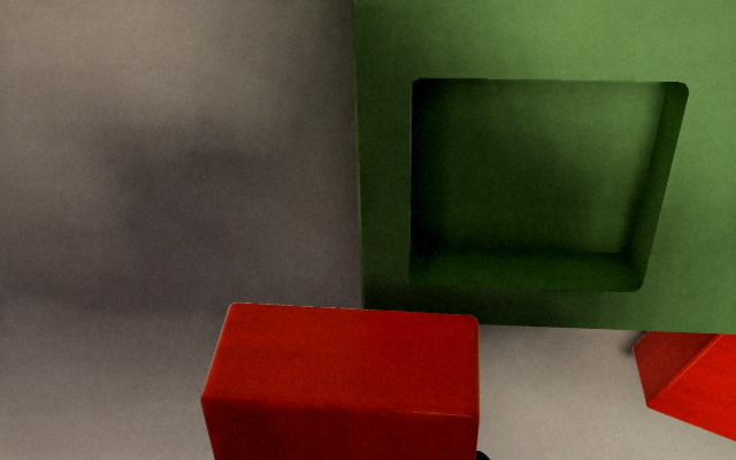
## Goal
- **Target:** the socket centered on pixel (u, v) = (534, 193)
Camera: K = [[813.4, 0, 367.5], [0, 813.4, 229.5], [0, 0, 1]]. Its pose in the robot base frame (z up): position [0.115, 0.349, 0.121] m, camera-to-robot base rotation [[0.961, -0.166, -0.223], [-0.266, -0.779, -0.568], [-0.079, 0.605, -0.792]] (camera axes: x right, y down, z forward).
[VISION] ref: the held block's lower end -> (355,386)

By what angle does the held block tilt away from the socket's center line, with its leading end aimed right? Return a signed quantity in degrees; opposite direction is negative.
1.1

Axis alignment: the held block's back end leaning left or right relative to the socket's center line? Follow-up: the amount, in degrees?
left, 1.1°

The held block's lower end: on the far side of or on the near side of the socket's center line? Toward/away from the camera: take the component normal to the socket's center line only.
far side

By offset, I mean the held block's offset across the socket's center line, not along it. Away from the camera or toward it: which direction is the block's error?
Away from the camera.

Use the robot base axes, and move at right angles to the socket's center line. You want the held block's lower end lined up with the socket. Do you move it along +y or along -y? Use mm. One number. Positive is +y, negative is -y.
14.6

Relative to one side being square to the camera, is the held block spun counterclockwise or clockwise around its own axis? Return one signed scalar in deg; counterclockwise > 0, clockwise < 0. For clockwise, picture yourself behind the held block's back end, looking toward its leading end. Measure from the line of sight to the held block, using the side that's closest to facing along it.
6.6

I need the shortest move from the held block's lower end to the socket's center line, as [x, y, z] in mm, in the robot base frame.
[28.0, 14.6, 0.0]

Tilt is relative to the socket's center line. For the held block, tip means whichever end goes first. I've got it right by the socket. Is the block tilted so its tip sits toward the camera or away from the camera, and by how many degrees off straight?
Tip toward the camera, 3.1°

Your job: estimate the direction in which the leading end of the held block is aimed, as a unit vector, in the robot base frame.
[0.03, 0.05, -1.00]

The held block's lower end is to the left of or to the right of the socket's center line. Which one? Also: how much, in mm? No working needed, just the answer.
left, 24.1 mm

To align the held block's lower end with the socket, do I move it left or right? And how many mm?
right, 24.1 mm

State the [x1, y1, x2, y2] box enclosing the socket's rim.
[408, 77, 691, 292]

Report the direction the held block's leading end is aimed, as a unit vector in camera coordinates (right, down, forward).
[0.10, -0.65, 0.76]

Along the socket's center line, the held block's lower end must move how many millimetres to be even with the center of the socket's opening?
17.0 mm

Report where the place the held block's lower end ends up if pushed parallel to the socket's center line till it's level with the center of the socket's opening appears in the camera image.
(365,302)
